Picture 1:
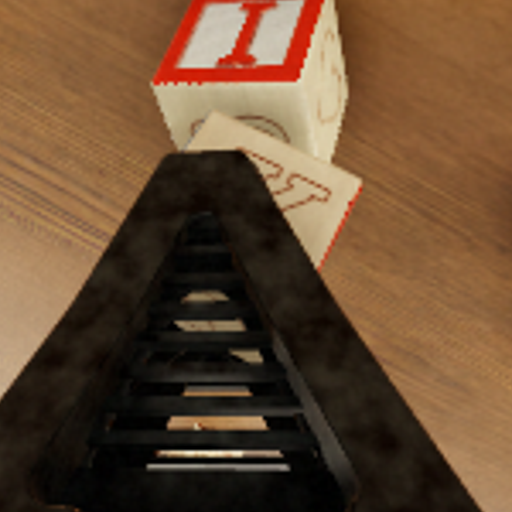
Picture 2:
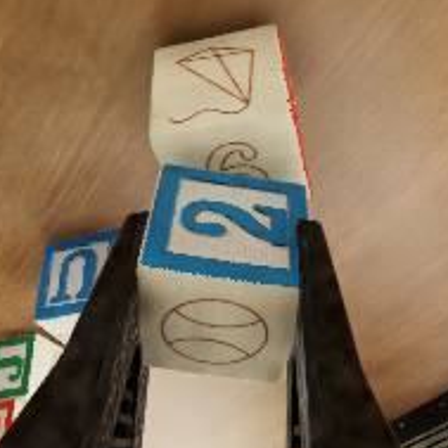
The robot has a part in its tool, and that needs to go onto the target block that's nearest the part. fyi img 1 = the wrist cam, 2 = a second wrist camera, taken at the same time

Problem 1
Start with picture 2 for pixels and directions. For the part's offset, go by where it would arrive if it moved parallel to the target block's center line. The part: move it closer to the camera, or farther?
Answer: Closer
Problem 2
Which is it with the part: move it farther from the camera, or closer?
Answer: Move it closer to the camera, 9.0 mm.
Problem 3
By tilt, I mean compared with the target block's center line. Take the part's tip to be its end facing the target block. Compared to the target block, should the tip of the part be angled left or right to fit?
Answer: Left.
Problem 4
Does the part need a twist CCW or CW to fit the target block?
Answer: It needs a 22.1° twist CCW.
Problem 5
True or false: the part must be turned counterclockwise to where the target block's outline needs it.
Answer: True
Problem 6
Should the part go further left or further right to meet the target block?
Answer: right
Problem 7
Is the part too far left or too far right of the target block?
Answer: left
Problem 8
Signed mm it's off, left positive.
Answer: 3.0 mm
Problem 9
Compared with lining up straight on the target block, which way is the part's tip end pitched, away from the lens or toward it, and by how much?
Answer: Away from the lens, 12.8°
